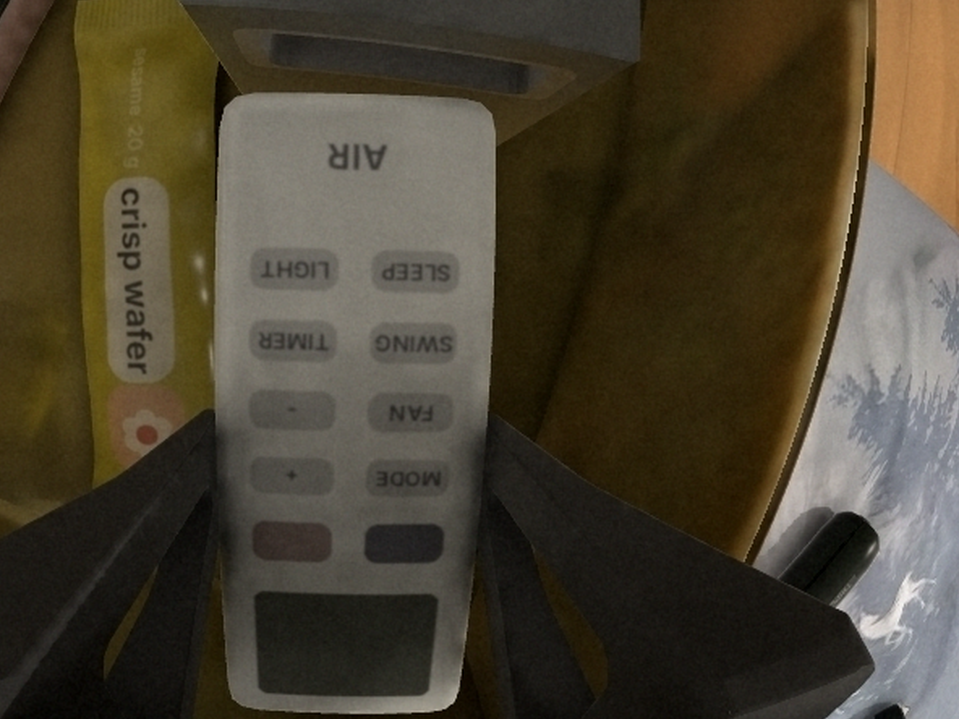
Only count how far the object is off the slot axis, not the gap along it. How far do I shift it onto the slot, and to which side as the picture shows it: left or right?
7.3 mm to the right

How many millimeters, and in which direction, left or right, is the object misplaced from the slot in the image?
7.3 mm, left

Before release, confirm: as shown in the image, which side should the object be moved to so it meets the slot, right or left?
Right

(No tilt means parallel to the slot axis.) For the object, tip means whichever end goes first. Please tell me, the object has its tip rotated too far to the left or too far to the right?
Too far to the left.

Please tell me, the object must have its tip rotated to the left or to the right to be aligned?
To the right.
